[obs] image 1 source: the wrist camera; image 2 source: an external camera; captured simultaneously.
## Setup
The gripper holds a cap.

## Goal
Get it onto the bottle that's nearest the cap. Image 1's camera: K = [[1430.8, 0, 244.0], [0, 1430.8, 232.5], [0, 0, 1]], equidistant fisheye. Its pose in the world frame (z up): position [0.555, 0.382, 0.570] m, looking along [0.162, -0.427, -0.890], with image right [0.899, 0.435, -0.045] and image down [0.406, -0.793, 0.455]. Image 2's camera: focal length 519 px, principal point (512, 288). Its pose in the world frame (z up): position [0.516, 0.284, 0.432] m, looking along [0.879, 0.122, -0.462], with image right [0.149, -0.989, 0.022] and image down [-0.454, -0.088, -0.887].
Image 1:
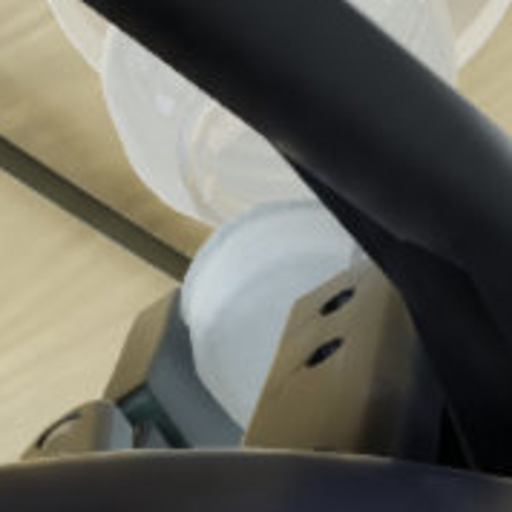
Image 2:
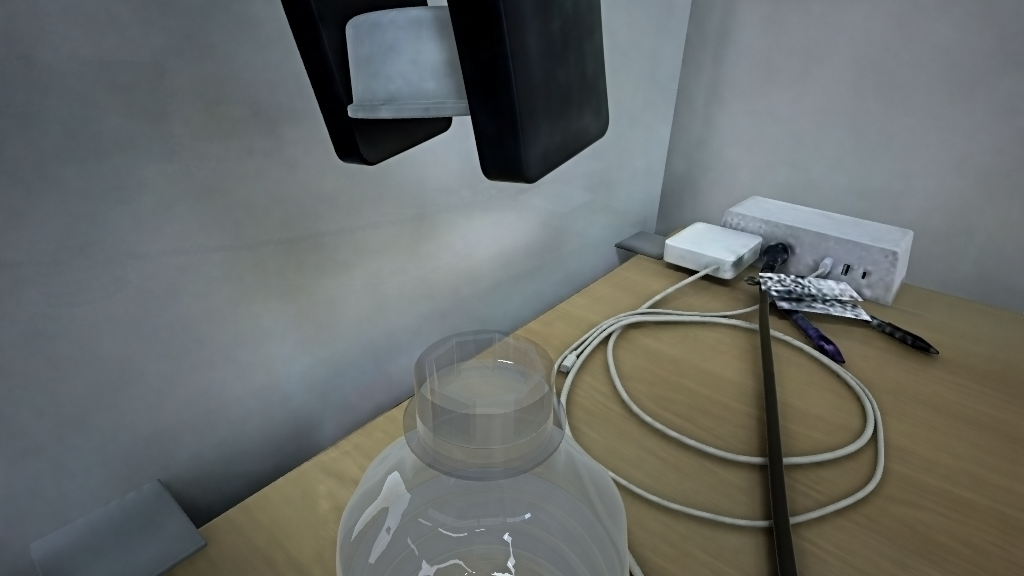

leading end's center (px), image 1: (299, 304)
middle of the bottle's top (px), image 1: (272, 182)
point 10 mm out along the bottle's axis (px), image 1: (270, 211)
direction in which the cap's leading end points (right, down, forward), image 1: [-0.08, -0.43, 0.90]
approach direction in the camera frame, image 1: [0.04, -0.45, 0.89]
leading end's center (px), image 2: (451, 111)
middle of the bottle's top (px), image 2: (484, 365)
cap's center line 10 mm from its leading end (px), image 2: (445, 36)
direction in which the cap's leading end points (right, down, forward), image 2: [0.04, 0.93, 0.36]
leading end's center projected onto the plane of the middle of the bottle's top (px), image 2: (458, 354)
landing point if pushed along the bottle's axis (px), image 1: (302, 159)

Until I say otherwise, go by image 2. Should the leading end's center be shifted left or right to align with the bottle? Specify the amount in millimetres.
right, 4.7 mm

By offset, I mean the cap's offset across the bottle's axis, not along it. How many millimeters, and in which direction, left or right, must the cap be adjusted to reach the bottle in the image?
4.7 mm, right

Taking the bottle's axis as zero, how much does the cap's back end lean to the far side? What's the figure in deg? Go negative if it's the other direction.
+6.5

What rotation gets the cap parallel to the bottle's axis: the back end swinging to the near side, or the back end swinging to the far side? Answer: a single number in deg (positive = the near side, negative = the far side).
+6.5

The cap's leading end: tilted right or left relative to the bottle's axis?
right

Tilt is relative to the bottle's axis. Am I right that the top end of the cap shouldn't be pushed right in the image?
No

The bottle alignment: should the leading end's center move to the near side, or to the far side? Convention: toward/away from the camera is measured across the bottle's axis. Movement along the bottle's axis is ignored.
near side
